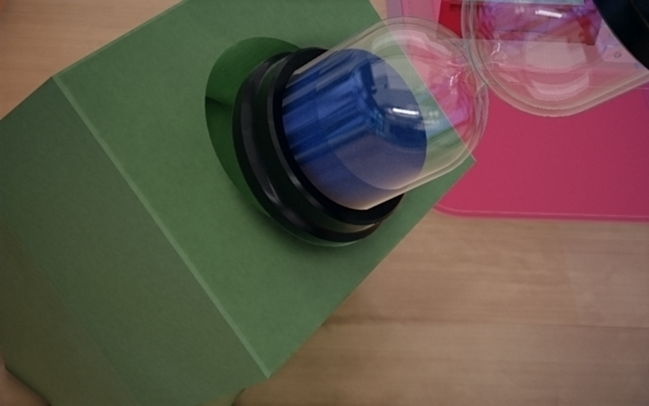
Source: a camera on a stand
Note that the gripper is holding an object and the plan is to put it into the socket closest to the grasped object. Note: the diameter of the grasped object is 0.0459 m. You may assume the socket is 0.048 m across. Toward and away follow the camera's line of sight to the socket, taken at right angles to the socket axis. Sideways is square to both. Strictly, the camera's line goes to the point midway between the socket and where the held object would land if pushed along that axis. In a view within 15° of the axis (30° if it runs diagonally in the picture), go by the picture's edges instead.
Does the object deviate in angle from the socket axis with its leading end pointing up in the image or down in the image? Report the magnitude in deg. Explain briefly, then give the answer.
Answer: Leading end at (310, 151)
50 mm back along its center line: (472, 65)
If it were straight, that would be at (469, 62)
The difference has a component of 4.3 px down in the image
At about 5.06 px/mm, that's 4.3 / 5.06 = 0.8 mm
Its back end leans asin(0.8 / 50) = 1° that way, so its leading end points up in the image
Answer: up, 1 deg
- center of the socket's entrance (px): (290, 131)
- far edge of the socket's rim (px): (349, 98)
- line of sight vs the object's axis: 47 deg
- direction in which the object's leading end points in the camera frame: [-0.65, 0.31, 0.69]
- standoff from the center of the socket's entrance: 5.1 mm
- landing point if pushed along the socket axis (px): (296, 159)
